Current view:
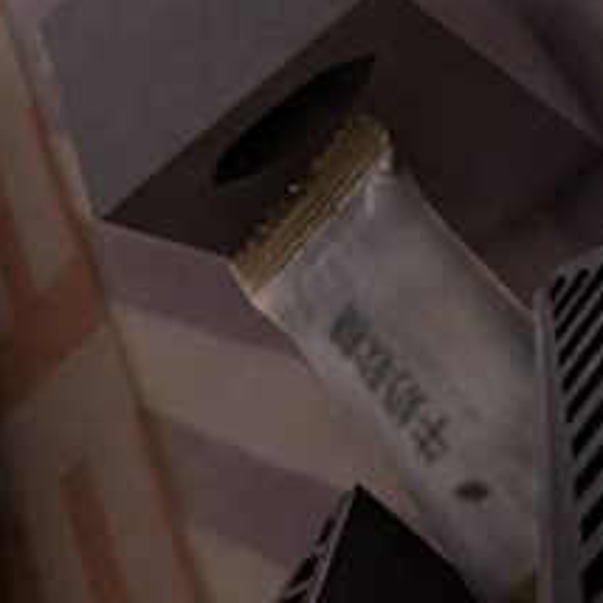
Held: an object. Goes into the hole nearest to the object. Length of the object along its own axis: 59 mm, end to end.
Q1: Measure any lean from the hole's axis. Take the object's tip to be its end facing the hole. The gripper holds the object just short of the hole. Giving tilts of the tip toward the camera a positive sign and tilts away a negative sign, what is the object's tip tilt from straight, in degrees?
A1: -4°
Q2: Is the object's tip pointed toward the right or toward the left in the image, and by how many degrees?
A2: Toward the left, 14°
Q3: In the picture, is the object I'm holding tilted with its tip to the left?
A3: Yes
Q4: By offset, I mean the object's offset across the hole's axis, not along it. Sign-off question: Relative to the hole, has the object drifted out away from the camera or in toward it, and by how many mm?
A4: Out away from the camera, 6.0 mm
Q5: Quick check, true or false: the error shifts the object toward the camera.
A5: False
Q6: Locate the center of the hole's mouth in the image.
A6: [293, 122]
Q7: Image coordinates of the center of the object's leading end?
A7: [292, 186]
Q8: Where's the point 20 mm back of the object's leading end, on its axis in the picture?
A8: [393, 308]
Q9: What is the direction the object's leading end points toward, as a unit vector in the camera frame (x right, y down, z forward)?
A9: [-0.55, -0.62, 0.56]
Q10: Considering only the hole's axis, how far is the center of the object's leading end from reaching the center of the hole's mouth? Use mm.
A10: 4.1 mm
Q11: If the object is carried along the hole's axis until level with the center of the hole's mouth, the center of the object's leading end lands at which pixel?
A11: [281, 159]
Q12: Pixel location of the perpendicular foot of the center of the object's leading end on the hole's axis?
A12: [305, 150]
